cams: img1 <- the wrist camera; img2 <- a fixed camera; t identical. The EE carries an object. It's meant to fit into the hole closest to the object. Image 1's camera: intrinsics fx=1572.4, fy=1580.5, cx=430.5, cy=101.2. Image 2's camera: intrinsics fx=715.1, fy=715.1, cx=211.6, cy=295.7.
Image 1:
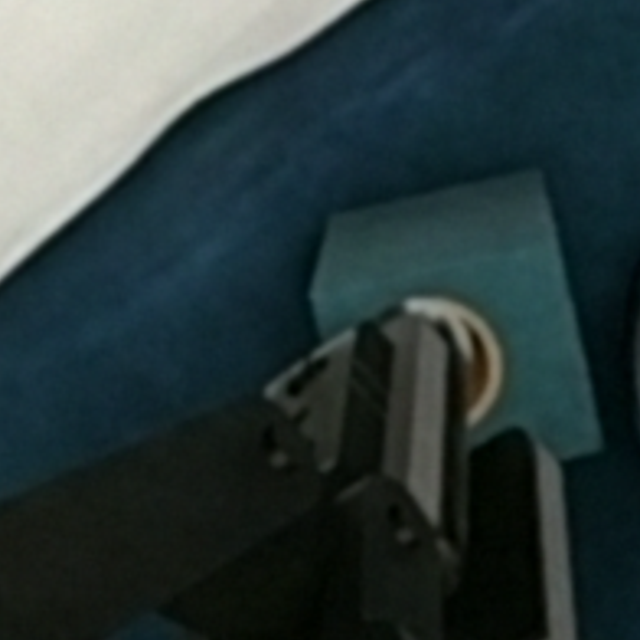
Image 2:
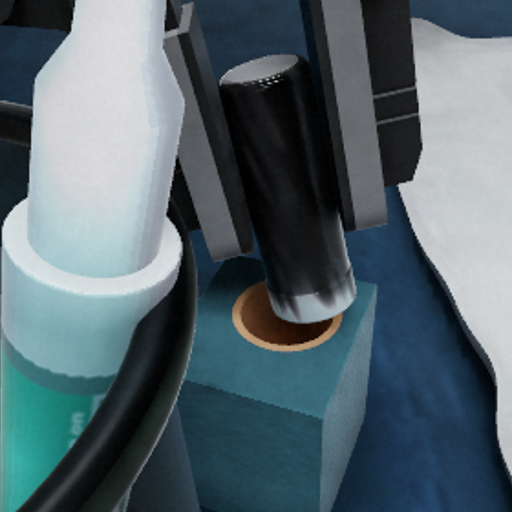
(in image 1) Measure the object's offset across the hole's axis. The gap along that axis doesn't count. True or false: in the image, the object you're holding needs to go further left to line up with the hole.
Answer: False
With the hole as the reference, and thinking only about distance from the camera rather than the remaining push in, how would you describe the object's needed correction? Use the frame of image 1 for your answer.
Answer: Further from the camera
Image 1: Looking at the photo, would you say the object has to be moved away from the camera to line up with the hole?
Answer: Yes
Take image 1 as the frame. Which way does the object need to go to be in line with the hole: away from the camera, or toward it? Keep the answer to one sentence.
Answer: It needs to go away from the camera.
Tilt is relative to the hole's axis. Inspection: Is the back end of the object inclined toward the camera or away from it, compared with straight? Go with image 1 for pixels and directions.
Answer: The back end is inclined 14° away from the camera.
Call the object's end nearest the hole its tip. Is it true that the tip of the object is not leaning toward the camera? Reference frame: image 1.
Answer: No
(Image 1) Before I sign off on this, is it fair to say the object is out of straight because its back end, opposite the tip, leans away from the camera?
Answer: Yes
